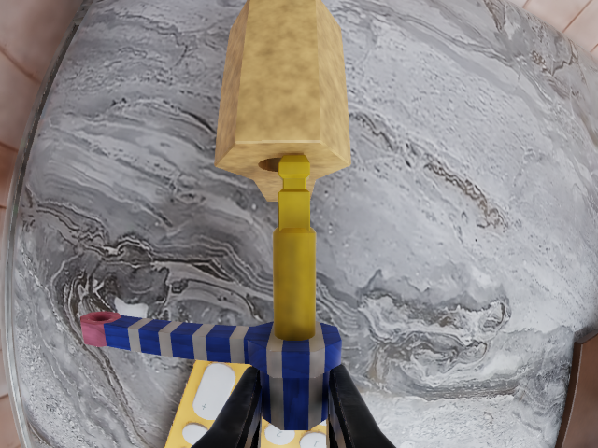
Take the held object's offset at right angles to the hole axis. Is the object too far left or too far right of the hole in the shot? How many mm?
Right, 4 mm

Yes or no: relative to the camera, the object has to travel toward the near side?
No

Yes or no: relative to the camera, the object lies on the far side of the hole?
No

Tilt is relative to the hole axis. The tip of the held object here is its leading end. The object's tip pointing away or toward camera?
toward

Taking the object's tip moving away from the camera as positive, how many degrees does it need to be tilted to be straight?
7°
